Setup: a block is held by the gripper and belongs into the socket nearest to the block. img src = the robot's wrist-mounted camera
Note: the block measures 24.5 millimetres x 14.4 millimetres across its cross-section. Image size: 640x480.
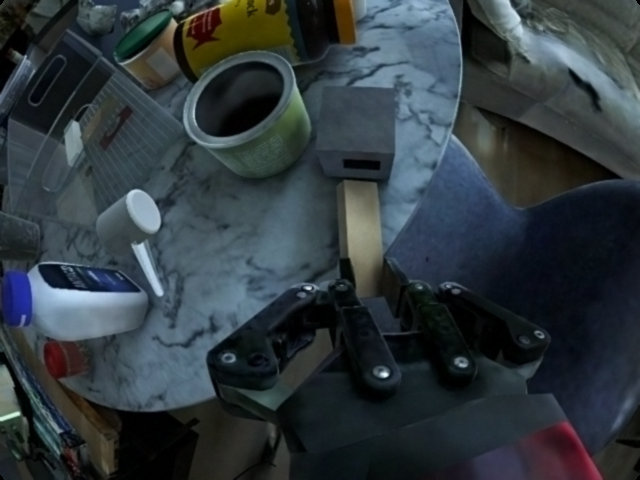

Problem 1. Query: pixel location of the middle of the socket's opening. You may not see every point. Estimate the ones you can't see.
[361, 164]
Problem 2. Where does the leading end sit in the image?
[356, 184]
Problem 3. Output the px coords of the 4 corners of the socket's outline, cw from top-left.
[341, 158], [381, 161], [380, 170], [343, 168]
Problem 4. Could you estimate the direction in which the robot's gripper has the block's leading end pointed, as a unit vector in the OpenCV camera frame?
[-0.04, -0.99, 0.13]
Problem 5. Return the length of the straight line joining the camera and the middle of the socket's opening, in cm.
18.9 cm
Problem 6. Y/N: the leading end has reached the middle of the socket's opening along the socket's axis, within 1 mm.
No
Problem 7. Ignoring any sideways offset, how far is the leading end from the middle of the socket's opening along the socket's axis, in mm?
13.6 mm
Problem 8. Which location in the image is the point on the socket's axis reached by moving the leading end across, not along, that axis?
[360, 183]
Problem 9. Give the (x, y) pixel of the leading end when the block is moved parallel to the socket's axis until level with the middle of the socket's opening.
[357, 166]
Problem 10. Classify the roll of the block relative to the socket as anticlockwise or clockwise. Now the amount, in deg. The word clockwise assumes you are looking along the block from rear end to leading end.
25.6 deg clockwise
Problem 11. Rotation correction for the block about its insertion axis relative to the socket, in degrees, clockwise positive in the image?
-25.6
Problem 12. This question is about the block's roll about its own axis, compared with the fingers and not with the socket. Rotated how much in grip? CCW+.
-14.8°
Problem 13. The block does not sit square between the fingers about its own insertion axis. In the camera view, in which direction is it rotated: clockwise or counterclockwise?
Clockwise
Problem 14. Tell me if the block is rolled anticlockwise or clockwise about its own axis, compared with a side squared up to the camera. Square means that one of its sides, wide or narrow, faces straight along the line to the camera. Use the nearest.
Clockwise
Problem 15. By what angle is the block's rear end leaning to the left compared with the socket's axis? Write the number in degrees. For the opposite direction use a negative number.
-8.2
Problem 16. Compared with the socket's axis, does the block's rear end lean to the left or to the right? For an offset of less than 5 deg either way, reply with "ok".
Right
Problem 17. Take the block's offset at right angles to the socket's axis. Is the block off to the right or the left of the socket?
It's off to the left.
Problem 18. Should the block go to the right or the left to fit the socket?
It should go to the right.
